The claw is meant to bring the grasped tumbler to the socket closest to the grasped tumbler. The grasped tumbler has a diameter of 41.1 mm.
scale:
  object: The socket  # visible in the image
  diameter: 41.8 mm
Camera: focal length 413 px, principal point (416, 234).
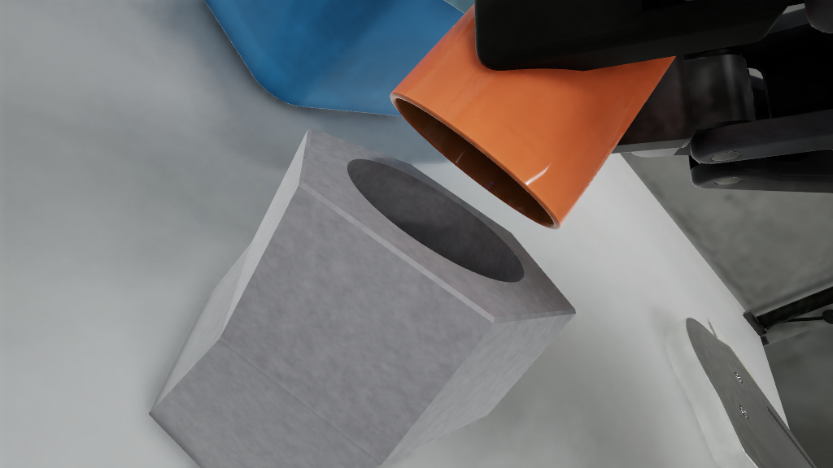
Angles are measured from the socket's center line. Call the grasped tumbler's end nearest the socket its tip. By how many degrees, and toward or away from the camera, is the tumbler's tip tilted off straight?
13.4 degrees, toward the camera.
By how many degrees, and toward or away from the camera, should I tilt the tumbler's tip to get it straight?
13.4 degrees, away from the camera.
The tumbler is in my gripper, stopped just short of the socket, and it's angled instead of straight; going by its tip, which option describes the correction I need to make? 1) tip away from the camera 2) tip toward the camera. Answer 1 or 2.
1
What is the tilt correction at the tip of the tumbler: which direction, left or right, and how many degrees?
Right, 5.1°
